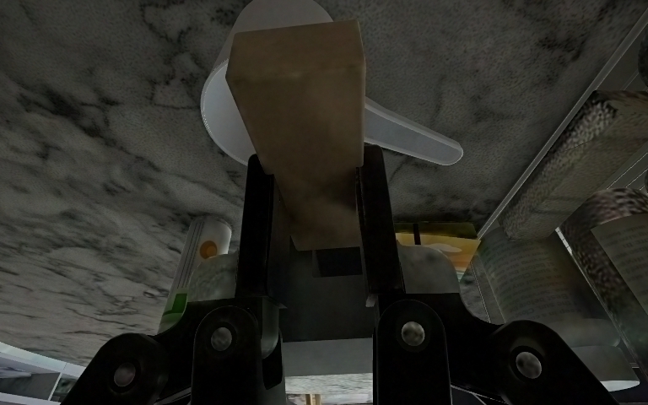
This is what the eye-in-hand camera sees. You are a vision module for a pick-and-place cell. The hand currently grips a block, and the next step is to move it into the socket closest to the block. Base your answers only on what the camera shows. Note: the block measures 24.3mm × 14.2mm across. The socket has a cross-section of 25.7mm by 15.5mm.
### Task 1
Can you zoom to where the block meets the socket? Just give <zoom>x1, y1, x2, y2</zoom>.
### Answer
<zoom>150, 0, 500, 350</zoom>
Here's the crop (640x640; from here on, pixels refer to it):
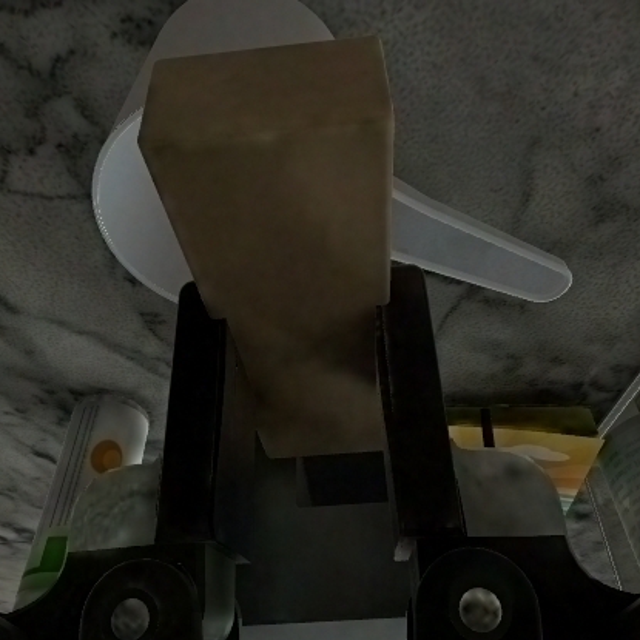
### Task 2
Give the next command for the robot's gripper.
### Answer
Swing the block's tail end 7° farther from the camera, pivoting on its leading end. Shift the block 5.2 mm right and 7.7 mm closer to the camera. Then push it straight in.
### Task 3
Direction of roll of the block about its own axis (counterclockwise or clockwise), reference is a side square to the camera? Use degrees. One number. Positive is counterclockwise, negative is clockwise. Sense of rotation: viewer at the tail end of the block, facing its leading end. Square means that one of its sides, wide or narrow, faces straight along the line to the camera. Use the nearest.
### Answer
-7
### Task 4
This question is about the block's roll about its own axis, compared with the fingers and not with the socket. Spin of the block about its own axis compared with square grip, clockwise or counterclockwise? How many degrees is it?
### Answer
1° counterclockwise
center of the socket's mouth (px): (356, 469)
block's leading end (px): (325, 424)
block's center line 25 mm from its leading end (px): (313, 360)
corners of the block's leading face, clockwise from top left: (268, 399), (380, 391), (386, 451), (267, 460)
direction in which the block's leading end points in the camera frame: [0.09, 0.53, 0.84]
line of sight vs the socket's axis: 29°
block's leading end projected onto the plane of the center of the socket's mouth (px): (328, 442)
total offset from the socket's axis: 9.3 mm
